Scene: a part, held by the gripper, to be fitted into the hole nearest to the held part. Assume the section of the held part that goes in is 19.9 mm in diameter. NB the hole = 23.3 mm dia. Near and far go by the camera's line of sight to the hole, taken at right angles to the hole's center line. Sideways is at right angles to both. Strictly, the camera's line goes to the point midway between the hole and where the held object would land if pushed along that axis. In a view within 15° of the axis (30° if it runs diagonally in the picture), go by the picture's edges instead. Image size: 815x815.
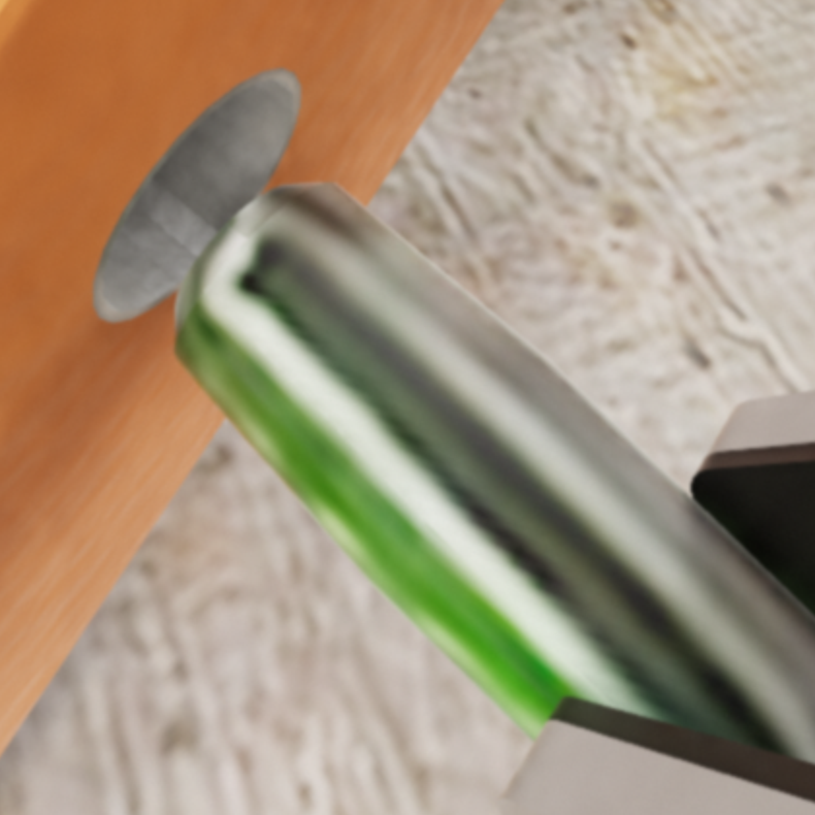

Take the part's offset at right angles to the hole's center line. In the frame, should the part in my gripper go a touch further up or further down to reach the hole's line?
up
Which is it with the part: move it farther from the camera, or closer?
Move it closer to the camera, 3.6 mm.
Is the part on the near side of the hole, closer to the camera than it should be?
No
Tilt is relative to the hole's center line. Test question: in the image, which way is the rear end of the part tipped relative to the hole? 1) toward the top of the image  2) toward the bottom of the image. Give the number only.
2
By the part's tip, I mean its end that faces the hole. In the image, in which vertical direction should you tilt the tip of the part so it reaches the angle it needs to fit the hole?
Down
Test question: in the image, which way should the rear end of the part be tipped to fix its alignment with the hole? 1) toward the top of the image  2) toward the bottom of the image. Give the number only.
1
